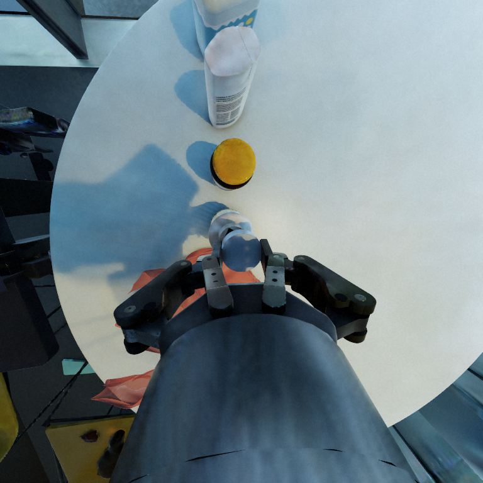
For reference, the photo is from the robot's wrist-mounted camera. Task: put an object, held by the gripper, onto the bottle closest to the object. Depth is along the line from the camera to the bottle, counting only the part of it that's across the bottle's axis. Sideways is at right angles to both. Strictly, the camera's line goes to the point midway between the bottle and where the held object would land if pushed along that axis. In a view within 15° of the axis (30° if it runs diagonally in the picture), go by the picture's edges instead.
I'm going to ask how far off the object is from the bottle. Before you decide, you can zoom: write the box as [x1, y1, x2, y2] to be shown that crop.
[180, 200, 280, 300]
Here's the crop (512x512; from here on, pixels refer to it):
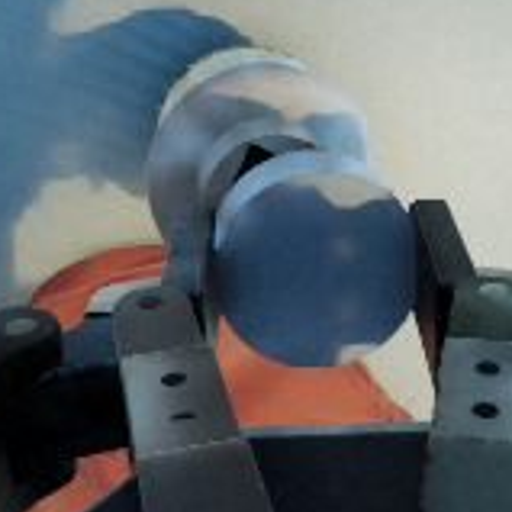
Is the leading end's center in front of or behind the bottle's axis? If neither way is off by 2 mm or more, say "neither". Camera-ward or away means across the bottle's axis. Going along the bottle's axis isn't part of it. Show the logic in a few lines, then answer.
Leading end at (309, 245), bottle at (276, 207)
Gap along the axis ≈ 13.6 mm
Pushed straight on, it lands at (301, 228)
Its miss has a component of 30.2 px away from the viewer
Scale that way ≈ 4.55 px/mm
Offset = 30.2 / 4.55 = 6.6 mm
Answer: behind
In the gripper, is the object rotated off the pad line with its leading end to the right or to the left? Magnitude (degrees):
6° left
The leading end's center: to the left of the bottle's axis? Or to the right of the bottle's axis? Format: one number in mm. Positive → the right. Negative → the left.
3.1
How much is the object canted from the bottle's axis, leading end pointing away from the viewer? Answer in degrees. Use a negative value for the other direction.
-4
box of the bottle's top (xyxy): [202, 134, 348, 276]
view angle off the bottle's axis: 14°
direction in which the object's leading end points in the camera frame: [-0.13, -0.30, 0.94]
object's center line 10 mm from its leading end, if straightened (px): (316, 259)
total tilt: 4°
